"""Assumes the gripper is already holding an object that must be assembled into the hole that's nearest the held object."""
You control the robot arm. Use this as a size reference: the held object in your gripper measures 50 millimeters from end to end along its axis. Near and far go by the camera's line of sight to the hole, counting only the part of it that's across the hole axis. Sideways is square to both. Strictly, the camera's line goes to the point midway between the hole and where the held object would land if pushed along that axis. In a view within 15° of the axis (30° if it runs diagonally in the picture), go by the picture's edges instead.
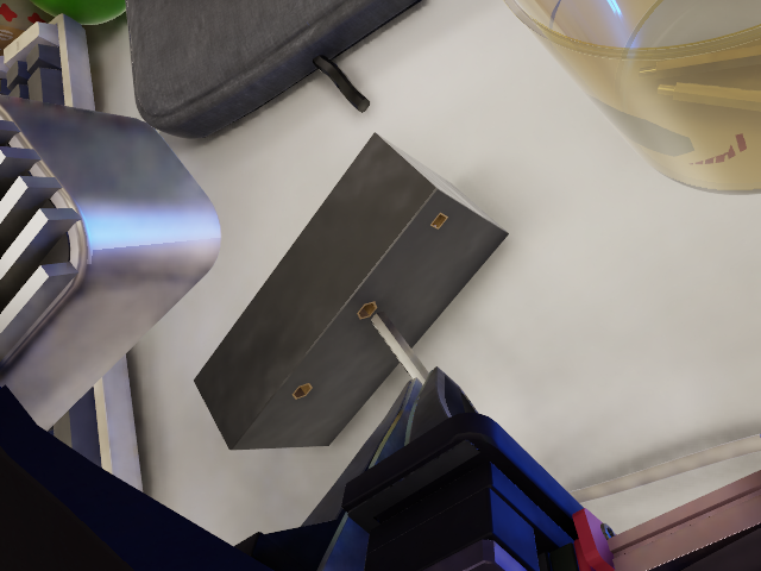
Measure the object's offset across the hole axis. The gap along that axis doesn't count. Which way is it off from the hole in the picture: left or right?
Right

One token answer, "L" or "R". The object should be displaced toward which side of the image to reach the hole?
L

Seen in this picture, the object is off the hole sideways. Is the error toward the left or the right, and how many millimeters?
Toward the right, 1.2 mm

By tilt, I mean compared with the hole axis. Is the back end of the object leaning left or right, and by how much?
Left, 3°

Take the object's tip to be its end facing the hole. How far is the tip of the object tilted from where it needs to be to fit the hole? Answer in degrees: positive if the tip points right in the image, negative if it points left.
+3°

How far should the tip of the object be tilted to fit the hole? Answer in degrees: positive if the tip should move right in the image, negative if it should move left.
-3°

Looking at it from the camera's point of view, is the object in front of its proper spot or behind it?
behind
